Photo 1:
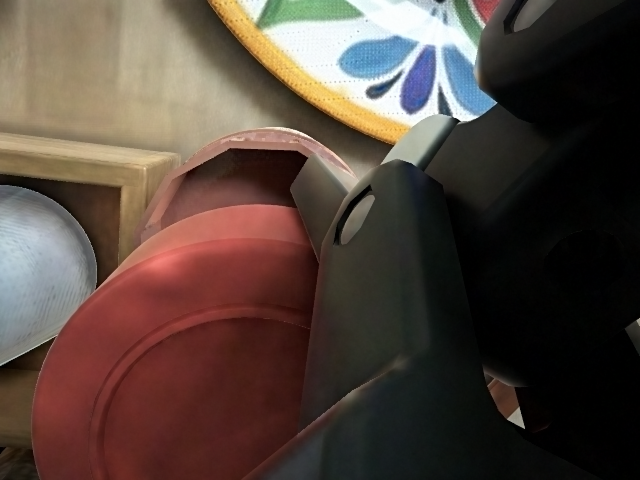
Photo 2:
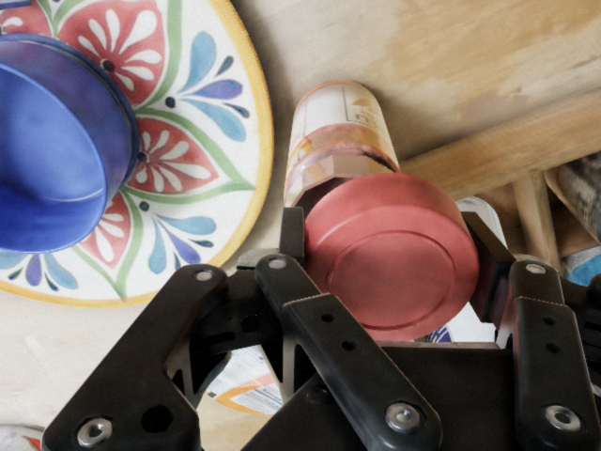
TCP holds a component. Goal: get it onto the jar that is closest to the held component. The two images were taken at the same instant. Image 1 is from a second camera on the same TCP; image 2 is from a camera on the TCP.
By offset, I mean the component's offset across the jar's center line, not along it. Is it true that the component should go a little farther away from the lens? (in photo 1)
No
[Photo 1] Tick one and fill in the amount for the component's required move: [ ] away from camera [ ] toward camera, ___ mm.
Toward camera, 11.7 mm
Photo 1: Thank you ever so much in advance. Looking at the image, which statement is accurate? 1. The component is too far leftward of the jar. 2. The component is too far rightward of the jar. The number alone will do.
2
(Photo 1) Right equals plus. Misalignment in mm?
2.6 mm
